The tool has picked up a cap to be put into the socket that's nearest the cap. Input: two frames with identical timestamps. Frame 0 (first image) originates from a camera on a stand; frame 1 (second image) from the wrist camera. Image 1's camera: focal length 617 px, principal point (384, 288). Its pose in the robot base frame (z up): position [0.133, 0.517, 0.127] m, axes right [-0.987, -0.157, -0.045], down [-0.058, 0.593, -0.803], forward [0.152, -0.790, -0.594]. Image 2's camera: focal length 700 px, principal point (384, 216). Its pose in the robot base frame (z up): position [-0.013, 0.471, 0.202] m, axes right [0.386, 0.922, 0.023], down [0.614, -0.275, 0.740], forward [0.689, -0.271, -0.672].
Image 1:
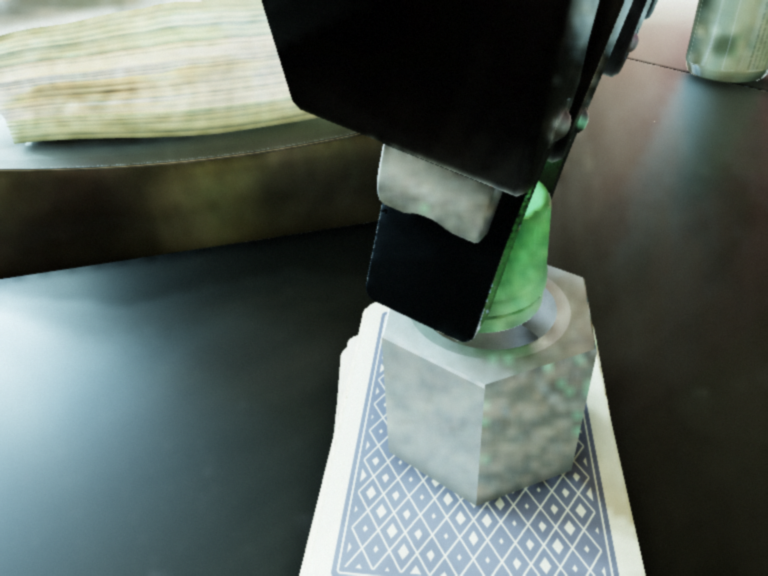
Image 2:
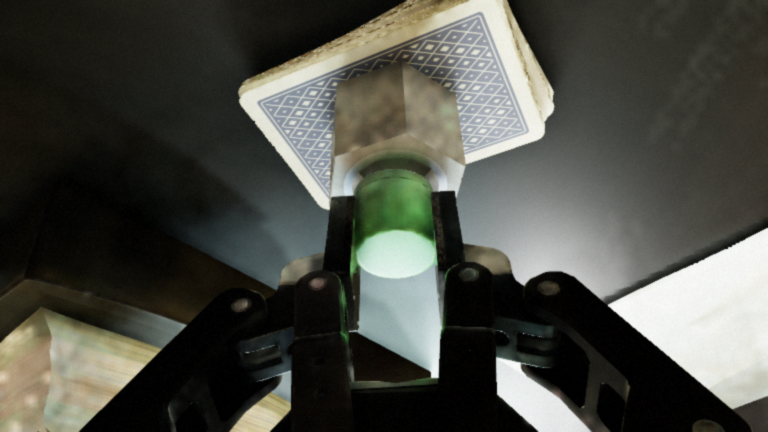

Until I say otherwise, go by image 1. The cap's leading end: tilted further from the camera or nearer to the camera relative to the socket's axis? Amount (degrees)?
Nearer, 1°
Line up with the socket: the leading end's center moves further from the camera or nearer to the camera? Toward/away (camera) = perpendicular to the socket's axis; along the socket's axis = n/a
Nearer
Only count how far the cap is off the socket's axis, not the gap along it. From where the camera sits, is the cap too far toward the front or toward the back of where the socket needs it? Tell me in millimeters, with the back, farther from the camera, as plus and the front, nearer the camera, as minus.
+1.5 mm
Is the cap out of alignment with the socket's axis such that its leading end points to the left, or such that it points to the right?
Right
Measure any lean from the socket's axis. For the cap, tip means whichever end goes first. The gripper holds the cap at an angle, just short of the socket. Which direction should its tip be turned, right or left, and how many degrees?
Left, 2 degrees
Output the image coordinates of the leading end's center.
(478, 294)
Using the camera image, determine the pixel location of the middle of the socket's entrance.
(488, 304)
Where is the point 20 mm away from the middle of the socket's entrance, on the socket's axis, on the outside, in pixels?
(494, 217)
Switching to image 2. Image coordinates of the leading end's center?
(393, 196)
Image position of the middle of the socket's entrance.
(395, 187)
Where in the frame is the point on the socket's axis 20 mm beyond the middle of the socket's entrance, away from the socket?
(397, 237)
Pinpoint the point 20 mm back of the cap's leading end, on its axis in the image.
(395, 247)
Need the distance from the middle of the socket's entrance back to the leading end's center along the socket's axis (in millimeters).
1.3 mm
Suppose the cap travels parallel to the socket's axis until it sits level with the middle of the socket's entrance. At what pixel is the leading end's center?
(393, 193)
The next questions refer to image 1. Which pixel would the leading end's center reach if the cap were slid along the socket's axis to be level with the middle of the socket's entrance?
(478, 299)
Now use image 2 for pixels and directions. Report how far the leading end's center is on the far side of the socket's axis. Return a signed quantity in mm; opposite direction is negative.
2.4
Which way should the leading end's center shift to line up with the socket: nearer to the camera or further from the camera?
Nearer
